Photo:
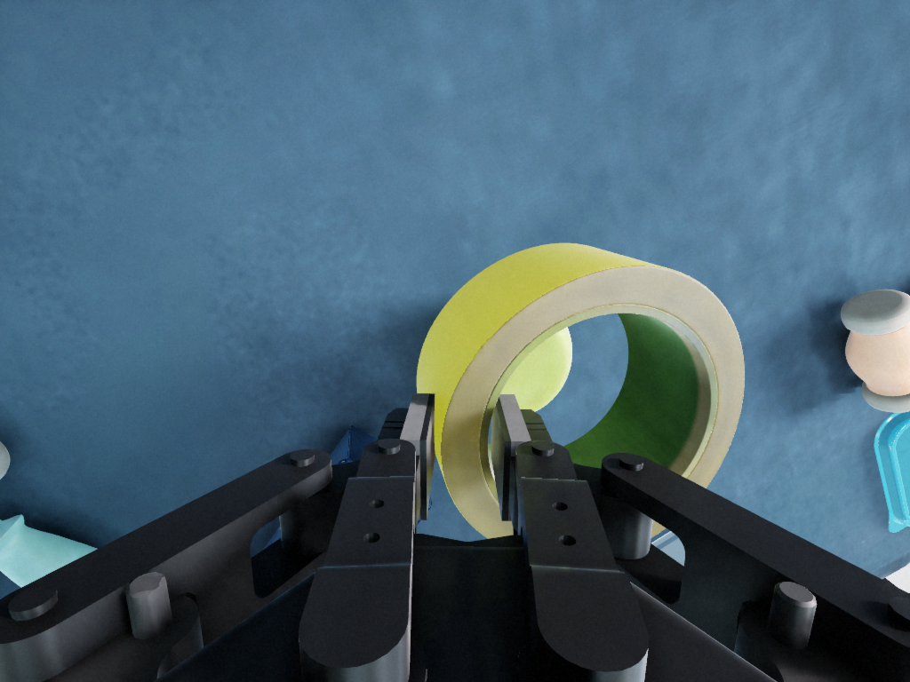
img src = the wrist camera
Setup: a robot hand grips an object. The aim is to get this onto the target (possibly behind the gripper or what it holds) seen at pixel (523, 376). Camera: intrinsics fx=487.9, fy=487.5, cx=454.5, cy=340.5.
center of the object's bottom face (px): (543, 370)
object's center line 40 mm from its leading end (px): (590, 415)
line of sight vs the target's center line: 29 degrees
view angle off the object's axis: 32 degrees
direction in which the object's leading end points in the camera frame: [-0.22, -0.31, 0.92]
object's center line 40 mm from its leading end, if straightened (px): (584, 415)
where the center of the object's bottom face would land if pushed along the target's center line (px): (536, 362)

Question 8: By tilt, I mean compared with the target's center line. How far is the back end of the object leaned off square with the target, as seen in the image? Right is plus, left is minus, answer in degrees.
3°

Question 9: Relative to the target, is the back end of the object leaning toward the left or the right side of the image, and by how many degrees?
Toward the right side, 3 degrees

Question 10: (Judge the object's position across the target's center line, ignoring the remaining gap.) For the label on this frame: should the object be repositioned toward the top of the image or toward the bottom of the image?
Bottom
